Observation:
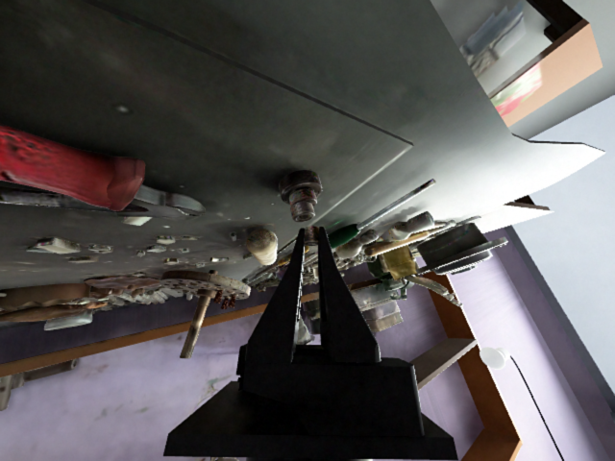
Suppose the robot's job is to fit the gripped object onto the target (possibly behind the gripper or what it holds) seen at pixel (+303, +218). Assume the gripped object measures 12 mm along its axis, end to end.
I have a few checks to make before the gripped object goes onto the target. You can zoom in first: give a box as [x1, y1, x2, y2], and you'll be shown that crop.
[260, 180, 360, 280]
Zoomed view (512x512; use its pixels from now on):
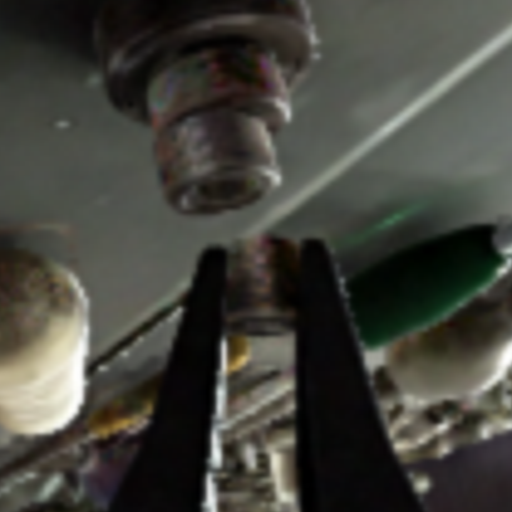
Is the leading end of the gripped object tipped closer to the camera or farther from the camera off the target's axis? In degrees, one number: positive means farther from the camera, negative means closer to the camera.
-0.4
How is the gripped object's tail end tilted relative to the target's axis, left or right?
Left
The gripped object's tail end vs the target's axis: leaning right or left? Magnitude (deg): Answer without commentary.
13.6 degrees left
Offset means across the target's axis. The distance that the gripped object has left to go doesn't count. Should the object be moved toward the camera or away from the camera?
toward the camera
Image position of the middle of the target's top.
[222, 195]
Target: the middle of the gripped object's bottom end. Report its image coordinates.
[263, 246]
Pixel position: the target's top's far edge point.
[228, 215]
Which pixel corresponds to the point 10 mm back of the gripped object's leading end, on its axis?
[262, 314]
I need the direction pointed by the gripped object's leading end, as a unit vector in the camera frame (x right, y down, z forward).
[0.02, -0.95, 0.30]
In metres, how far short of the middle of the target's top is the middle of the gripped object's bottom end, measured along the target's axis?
0.0055 m
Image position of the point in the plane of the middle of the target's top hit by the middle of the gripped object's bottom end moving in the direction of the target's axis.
[255, 211]
